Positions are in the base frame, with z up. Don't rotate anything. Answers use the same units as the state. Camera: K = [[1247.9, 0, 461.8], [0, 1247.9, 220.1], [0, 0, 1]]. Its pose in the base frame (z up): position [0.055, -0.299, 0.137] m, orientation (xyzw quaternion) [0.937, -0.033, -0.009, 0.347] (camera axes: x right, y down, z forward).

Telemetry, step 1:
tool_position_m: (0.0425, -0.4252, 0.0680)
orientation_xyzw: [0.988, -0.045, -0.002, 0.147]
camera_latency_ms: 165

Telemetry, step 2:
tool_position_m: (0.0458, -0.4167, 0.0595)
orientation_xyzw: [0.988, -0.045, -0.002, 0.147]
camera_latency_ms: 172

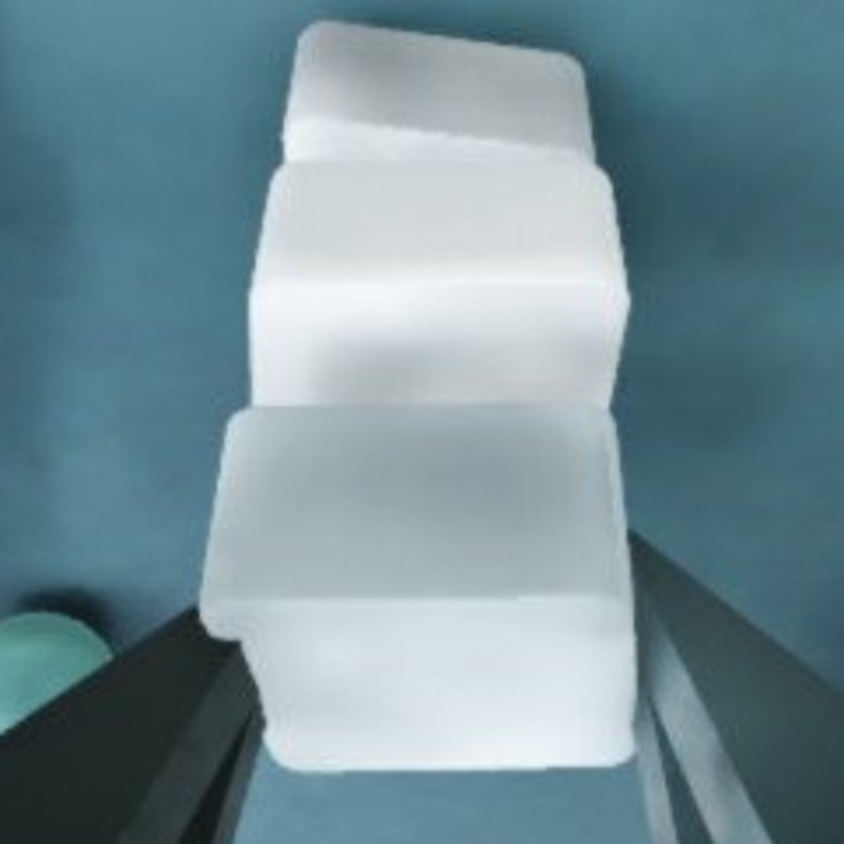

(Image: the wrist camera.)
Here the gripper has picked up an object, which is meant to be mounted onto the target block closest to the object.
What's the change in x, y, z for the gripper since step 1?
(0.0033, 0.0085, -0.0085)
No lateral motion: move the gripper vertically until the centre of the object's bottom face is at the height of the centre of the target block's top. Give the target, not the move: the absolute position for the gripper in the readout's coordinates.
(0.0458, -0.4167, 0.0516)
